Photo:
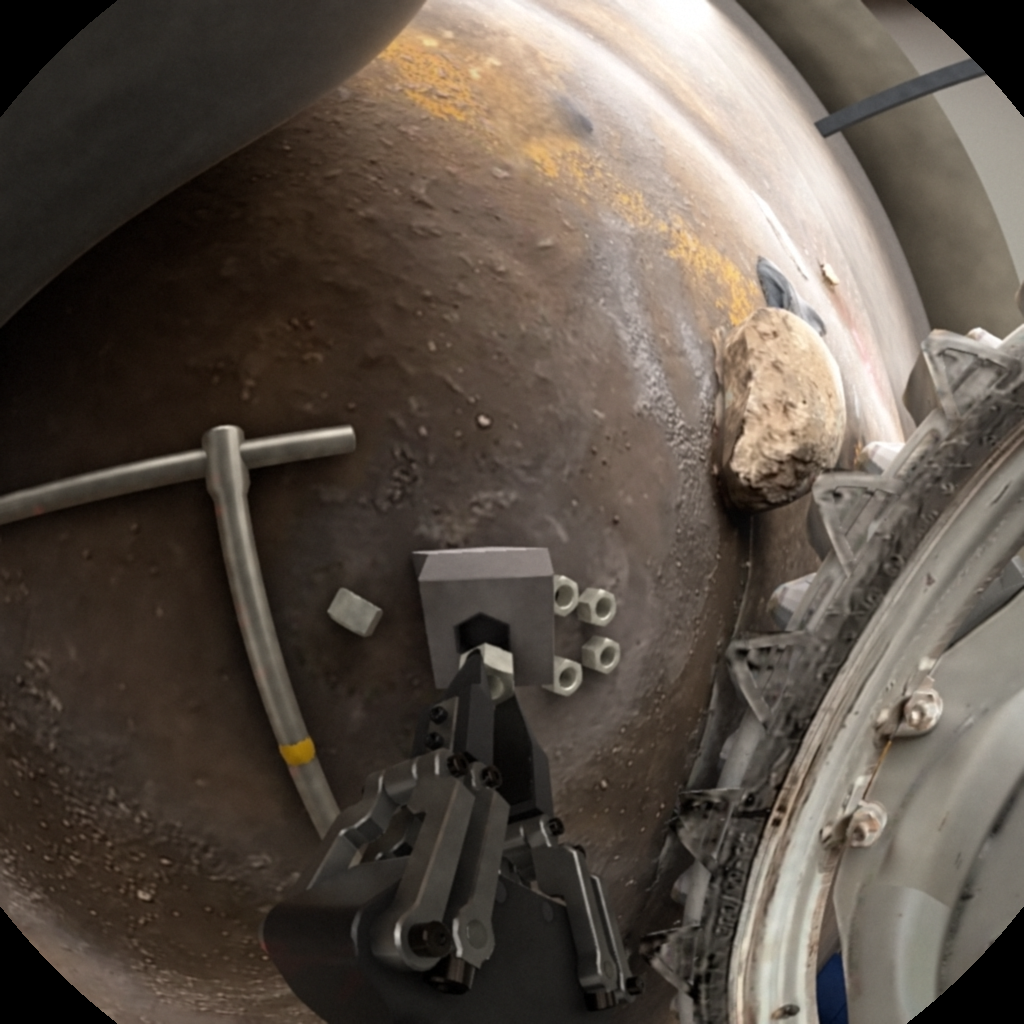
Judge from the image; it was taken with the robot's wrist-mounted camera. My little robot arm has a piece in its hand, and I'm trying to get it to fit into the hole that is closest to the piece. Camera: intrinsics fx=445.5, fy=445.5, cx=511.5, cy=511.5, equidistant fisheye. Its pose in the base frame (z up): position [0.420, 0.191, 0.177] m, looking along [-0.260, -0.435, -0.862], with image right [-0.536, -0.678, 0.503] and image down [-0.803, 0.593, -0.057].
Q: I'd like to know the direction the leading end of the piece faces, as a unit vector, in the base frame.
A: [0.04, -0.60, -0.80]
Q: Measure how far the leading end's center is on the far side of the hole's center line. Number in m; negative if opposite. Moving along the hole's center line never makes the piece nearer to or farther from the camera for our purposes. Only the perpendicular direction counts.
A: 0.0080
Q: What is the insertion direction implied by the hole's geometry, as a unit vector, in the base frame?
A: [0.00, -0.58, -0.81]
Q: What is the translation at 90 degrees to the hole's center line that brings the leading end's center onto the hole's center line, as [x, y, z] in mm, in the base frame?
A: [7.9, -2.2, 1.6]
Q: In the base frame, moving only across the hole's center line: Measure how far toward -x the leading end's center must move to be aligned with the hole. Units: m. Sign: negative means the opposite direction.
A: -0.0079
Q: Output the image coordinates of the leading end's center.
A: [487, 663]
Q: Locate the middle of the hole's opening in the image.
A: [482, 638]
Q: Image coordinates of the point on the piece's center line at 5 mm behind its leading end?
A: [487, 671]
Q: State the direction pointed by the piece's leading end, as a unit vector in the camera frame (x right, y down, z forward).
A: [-0.01, -0.35, 0.94]
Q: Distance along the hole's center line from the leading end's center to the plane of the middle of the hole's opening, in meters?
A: 0.0055 m
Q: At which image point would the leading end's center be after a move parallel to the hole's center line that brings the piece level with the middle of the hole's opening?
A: [488, 655]
